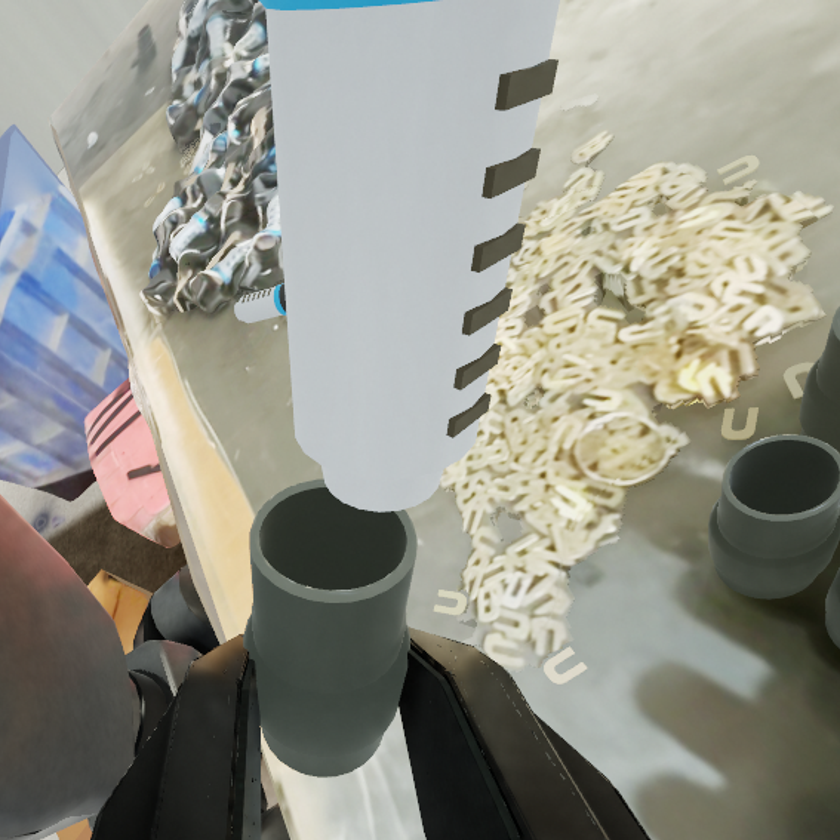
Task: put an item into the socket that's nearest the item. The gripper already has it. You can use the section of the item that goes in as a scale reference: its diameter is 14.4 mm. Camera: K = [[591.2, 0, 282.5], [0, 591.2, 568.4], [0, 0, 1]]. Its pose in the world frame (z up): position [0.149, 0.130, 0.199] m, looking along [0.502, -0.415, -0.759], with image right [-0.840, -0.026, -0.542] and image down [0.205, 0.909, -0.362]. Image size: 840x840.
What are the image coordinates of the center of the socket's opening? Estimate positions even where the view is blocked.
(333, 531)
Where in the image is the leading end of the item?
(381, 474)
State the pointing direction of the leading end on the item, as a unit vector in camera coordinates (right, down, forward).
[0.07, 0.69, 0.72]
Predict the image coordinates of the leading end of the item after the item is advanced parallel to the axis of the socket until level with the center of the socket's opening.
(366, 607)
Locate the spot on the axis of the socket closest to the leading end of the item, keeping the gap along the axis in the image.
(338, 398)
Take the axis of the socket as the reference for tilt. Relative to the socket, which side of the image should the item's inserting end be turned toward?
Left
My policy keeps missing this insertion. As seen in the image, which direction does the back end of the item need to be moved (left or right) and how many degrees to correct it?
Right, 3 degrees
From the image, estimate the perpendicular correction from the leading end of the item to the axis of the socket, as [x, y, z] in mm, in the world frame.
[4.7, -11.3, -1.3]
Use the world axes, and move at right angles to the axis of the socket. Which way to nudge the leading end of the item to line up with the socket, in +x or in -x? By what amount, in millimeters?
+x, 4.7 mm
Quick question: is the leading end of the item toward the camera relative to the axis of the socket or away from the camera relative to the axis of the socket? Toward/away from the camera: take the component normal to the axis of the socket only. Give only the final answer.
Toward
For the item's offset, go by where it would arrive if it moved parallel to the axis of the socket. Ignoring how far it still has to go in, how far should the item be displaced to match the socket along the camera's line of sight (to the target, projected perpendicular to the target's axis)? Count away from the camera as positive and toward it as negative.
+11.5 mm
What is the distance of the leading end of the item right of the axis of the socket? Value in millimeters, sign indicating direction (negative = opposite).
4.5
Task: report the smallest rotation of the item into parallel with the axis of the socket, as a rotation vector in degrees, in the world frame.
[-1, -2, -2]
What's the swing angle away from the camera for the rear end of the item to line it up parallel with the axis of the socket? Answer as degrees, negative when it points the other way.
-2
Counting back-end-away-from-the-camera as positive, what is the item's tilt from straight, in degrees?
2 degrees
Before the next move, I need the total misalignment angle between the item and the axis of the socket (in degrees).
3 degrees
